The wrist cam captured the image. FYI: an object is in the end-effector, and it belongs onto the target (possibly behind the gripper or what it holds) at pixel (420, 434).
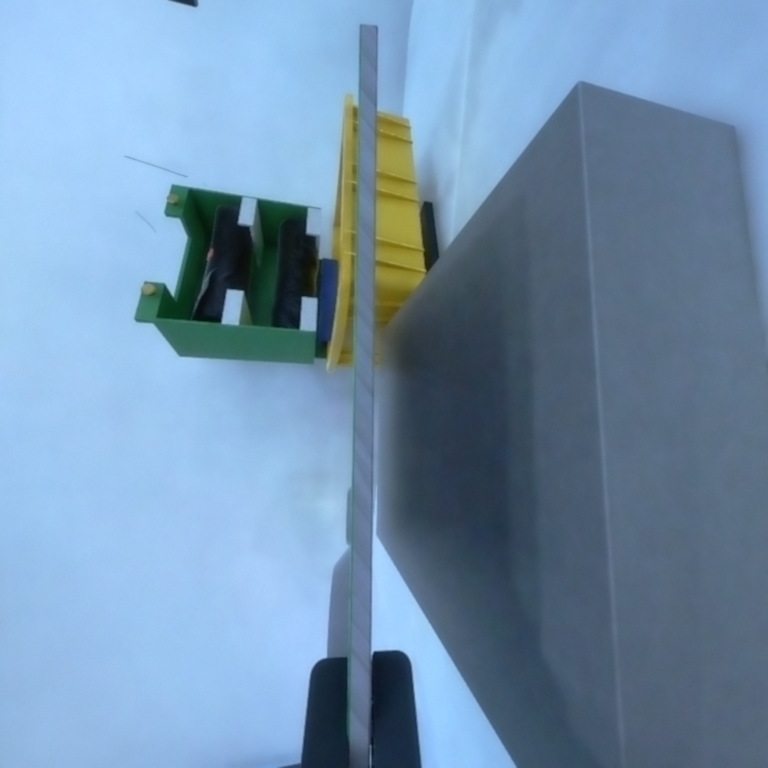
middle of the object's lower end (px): (365, 426)
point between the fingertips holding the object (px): (361, 673)
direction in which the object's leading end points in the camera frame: [1.00, 0.01, 0.07]
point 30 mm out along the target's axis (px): (370, 433)
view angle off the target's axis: 71 deg
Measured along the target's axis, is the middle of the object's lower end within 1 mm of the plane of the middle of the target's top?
no
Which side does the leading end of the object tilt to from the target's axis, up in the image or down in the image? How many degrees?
up, 1 deg
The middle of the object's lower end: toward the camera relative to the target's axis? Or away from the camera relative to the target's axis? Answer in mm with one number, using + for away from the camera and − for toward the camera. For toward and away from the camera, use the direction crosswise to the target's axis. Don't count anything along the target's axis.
-14
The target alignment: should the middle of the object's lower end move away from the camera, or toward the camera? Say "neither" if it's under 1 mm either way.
away
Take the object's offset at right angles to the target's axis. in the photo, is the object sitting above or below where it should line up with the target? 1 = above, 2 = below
1
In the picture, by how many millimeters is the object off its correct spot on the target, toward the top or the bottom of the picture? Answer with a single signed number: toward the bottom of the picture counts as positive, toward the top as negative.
-4 mm
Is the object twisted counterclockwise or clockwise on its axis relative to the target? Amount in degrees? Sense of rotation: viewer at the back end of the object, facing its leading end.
clockwise, 1 deg
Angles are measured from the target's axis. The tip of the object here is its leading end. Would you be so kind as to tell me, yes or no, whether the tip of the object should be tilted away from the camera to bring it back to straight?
Yes
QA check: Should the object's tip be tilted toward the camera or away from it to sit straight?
The tip should be tilted 9° away from the camera.
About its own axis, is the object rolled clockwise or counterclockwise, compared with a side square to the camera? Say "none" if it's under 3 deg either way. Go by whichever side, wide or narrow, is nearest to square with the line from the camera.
none
